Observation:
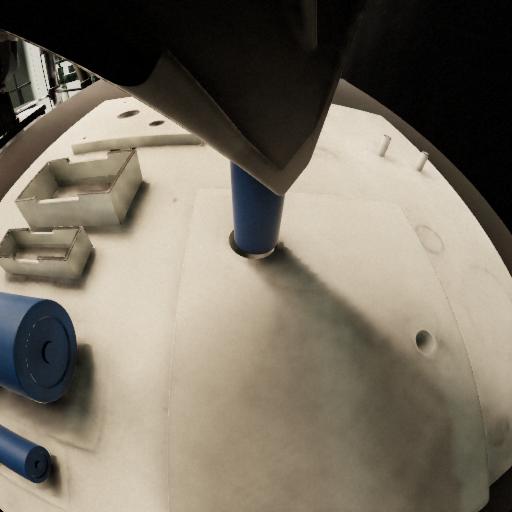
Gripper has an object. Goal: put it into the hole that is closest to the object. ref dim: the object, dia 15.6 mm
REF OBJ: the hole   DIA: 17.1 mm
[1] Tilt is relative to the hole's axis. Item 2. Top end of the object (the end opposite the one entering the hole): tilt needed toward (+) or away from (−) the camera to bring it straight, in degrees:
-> -5°

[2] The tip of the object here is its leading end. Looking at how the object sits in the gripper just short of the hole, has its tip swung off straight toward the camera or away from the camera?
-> Its tip has swung 5° away from the camera.

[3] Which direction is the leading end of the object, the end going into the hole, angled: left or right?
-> right

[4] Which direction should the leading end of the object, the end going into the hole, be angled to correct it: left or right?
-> left

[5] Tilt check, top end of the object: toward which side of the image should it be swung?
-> Right

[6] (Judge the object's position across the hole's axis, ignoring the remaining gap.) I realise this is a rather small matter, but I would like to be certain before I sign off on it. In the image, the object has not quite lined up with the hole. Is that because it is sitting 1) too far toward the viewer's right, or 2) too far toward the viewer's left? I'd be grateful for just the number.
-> 1

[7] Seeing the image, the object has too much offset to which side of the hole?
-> The right

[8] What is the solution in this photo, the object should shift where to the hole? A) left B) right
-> A

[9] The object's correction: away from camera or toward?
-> Away from the camera.

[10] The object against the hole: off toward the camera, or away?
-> toward the camera
